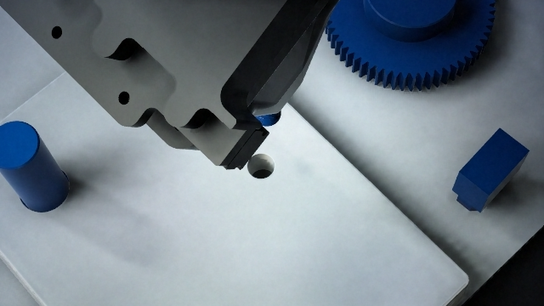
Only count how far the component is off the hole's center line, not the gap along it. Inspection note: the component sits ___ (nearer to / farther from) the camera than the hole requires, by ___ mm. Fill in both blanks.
Farther from, 2 mm

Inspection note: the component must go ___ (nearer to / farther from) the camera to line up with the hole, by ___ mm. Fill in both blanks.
Nearer to, 2 mm

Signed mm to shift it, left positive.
4 mm

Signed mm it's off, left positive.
-4 mm
